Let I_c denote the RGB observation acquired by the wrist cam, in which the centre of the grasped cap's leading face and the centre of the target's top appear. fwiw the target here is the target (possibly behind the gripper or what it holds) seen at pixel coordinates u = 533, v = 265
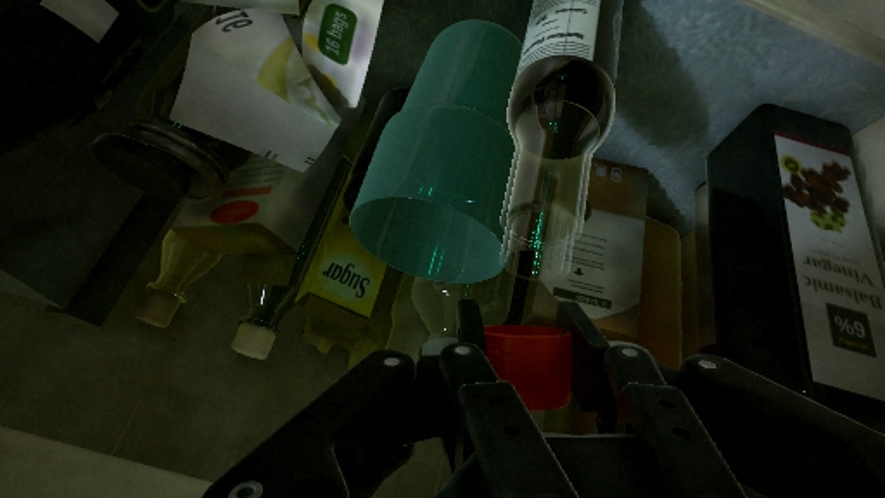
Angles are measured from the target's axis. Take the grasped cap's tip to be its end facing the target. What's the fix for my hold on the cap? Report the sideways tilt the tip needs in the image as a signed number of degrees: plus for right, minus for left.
9°
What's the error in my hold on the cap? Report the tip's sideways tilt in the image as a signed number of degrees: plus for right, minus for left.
-9°
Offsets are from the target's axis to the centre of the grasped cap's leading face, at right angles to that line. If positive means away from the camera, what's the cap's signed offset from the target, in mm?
-2.9 mm
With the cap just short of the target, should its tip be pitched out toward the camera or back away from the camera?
Back away from the camera
